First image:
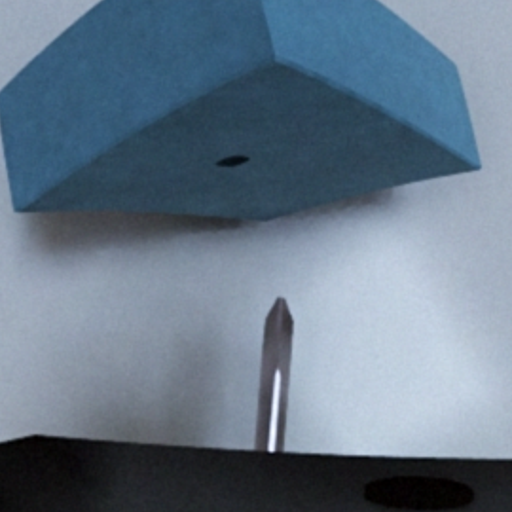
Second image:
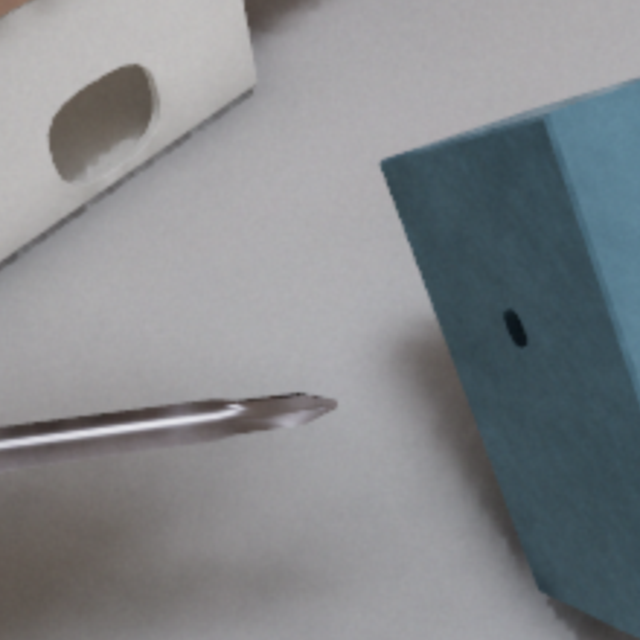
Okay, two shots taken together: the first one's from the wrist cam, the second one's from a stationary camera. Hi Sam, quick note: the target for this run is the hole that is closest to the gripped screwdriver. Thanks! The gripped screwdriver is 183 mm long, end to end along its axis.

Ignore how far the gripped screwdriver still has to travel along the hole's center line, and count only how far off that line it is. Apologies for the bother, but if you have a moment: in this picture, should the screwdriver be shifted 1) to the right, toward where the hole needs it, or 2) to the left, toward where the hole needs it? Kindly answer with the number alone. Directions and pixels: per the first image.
2
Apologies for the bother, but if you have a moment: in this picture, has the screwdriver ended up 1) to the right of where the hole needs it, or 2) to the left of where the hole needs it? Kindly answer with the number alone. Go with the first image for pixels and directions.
1
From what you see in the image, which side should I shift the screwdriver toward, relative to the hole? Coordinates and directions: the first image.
The left
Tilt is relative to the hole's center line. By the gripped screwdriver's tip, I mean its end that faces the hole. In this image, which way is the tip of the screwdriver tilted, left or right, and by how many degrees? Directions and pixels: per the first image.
Right, 13.8 degrees
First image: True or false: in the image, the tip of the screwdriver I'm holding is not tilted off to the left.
True
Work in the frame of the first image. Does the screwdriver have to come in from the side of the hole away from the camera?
No
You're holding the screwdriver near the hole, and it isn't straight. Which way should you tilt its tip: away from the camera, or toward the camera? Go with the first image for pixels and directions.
toward
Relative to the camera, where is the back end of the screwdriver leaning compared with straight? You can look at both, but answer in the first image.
Toward the camera
